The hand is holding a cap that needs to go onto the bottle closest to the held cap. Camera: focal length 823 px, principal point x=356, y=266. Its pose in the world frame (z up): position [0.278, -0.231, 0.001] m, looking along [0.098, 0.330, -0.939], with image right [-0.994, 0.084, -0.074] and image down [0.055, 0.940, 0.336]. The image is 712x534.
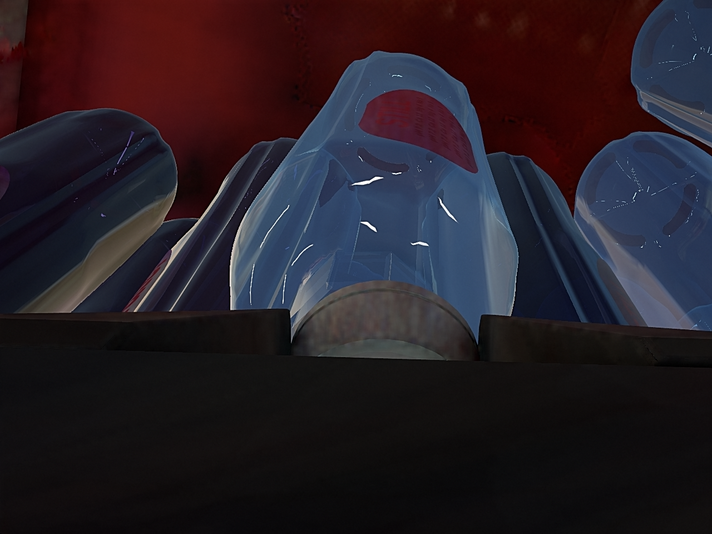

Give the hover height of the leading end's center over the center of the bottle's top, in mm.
2.4
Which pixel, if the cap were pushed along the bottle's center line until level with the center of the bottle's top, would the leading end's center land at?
x=384, y=360
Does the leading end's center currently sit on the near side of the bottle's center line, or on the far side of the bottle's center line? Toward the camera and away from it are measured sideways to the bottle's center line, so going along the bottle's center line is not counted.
far side
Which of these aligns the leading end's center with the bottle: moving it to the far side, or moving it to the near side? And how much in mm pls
1.2 mm to the near side
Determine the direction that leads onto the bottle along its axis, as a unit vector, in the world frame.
[0.00, 0.00, -1.00]
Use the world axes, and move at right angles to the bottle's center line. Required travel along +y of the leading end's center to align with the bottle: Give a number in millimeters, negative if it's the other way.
-2.0
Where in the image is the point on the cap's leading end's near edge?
x=395, y=279
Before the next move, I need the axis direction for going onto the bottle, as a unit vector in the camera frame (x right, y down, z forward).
[0.07, -0.34, 0.94]
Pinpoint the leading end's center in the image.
x=384, y=366
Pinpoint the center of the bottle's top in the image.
x=360, y=350
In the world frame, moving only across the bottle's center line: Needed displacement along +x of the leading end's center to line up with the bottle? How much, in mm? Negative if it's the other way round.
4.0
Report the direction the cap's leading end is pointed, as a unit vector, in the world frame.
[0.01, -0.06, -1.00]
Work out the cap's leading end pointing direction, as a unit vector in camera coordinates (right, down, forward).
[0.05, -0.39, 0.92]
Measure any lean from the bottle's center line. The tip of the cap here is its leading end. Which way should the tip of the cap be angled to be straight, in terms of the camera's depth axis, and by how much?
Away from the camera, 3.2°
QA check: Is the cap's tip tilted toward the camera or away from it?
The tip is tilted 3.2° toward the camera.
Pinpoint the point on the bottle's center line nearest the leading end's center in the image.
x=359, y=356
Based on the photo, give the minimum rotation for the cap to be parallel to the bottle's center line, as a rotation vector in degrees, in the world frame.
[3, 1, 0]
